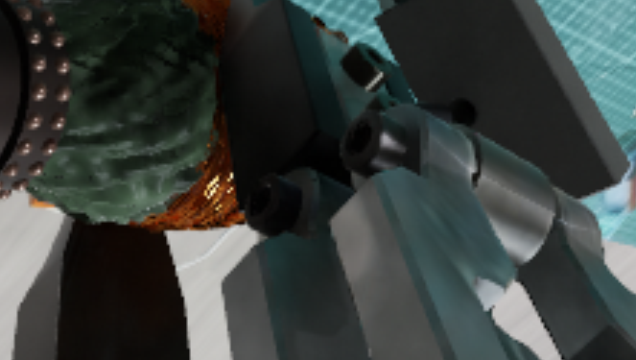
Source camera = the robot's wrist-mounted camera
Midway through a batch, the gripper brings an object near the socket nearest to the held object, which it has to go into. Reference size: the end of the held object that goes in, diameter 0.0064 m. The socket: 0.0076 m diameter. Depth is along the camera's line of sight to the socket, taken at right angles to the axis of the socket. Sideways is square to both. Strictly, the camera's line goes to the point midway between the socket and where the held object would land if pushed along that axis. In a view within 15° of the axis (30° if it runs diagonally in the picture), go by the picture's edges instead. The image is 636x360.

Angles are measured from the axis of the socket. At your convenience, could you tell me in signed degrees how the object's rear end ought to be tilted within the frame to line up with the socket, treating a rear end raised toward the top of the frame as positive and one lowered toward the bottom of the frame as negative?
-13°
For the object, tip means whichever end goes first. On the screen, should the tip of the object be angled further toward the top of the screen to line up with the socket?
Yes
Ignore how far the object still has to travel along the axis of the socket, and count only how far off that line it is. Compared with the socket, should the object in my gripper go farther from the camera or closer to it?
It should go closer to the camera.
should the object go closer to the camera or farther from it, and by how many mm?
closer to the camera, 4 mm
